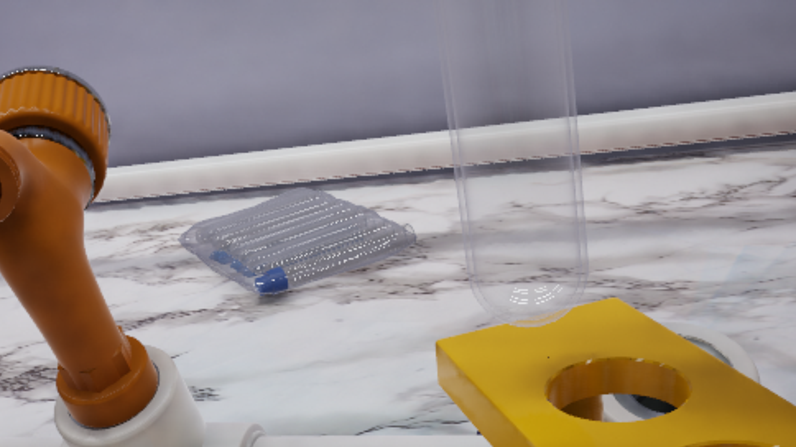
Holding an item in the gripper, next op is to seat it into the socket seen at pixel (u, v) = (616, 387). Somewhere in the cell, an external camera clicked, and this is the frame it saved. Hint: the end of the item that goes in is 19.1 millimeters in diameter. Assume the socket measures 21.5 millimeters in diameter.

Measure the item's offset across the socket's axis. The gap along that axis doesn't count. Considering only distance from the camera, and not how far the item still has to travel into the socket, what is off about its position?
It is too far from the camera
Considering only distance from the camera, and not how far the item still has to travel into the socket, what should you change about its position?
Move it closer to the camera
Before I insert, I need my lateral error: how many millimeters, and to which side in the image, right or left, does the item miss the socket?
12.5 mm, left
